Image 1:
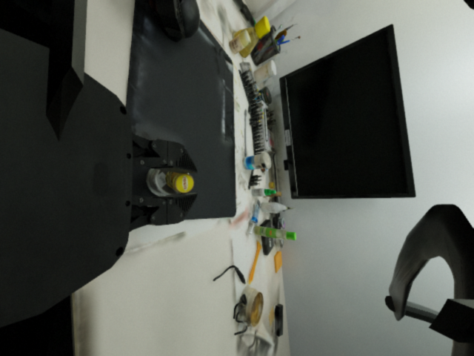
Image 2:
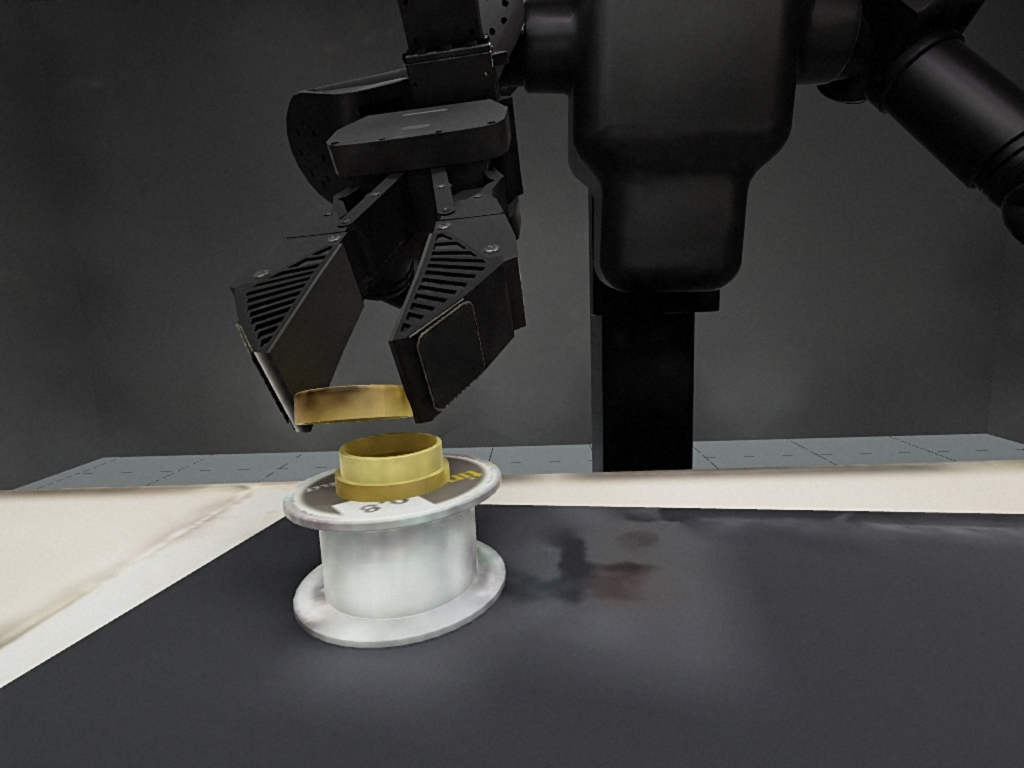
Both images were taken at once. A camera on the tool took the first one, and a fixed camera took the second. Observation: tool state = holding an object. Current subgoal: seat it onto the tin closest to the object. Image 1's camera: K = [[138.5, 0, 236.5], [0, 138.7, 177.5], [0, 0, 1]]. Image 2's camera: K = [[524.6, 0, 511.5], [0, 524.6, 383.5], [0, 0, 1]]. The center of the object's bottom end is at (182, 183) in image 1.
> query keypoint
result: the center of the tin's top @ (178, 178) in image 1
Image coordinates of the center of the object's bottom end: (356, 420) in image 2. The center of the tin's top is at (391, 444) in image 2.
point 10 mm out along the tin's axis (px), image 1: (182, 177)
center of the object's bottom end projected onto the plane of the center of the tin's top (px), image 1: (180, 183)
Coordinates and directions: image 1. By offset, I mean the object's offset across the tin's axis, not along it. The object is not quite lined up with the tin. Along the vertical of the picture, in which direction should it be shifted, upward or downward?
Upward
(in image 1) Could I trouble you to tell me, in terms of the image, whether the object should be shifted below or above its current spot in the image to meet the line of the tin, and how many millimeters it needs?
Above, 8 mm
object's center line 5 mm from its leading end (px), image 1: (184, 183)
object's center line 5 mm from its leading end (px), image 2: (355, 401)
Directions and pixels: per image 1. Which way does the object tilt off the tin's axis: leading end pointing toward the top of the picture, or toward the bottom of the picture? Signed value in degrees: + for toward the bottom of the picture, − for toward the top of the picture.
-1
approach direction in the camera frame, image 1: [-0.81, 0.10, 0.57]
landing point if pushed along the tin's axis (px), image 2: (358, 446)
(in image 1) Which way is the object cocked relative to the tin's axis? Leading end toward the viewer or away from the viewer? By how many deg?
away, 13 degrees
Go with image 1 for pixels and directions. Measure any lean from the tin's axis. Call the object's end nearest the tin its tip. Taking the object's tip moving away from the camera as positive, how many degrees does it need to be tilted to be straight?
-13°
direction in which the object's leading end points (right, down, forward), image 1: [-0.67, 0.04, 0.74]
